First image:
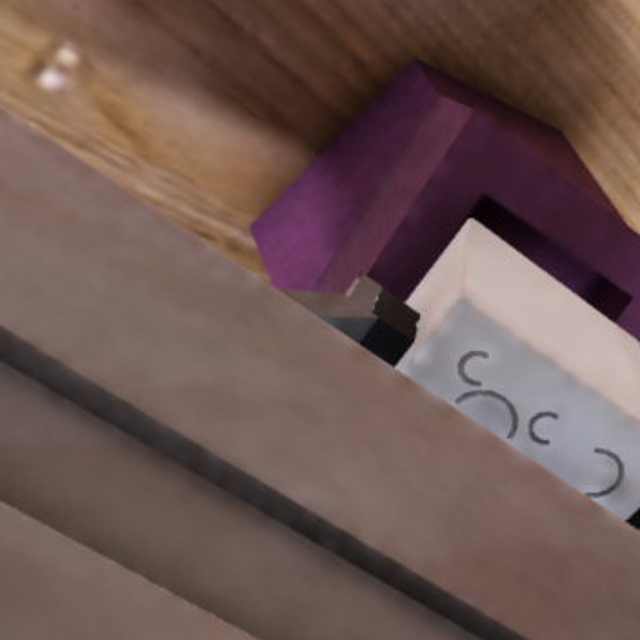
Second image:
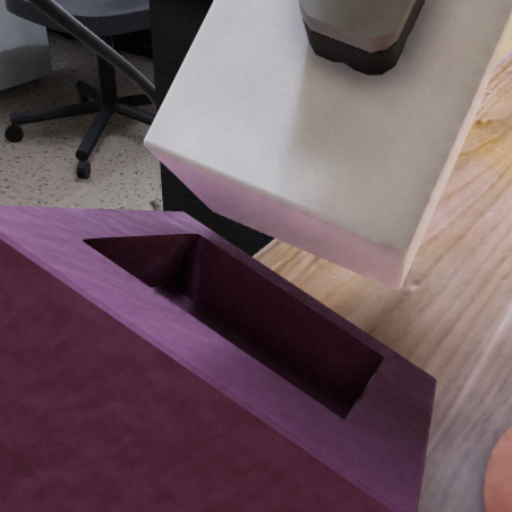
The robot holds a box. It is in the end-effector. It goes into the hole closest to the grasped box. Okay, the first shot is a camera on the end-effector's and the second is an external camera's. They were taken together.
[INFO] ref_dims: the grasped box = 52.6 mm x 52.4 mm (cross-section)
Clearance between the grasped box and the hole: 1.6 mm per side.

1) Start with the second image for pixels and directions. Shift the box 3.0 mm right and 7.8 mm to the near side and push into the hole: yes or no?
No. Tilt the box's tail end 7° right and 16° to the near side, pivoting on its leading end. Then make that move, and guide it straight in.
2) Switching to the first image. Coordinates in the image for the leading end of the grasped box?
(491, 359)
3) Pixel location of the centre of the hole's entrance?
(502, 332)
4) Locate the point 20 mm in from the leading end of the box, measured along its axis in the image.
(491, 396)
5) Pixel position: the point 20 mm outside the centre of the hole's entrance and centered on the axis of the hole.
(527, 362)
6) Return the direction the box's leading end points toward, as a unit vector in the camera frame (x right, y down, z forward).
[0.04, -0.43, 0.90]
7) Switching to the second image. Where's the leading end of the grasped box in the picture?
(289, 228)
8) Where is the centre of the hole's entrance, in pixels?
(257, 307)
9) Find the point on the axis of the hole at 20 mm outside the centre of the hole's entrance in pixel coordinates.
(307, 226)
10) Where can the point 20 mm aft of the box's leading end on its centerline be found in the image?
(327, 146)
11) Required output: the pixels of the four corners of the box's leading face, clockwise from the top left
(139, 143), (405, 254), (399, 292), (210, 211)
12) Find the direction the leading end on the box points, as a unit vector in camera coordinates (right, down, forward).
[-0.41, 0.91, -0.13]
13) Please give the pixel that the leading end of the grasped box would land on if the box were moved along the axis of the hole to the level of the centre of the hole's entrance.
(249, 292)
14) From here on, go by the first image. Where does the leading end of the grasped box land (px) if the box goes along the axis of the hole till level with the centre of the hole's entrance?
(473, 333)
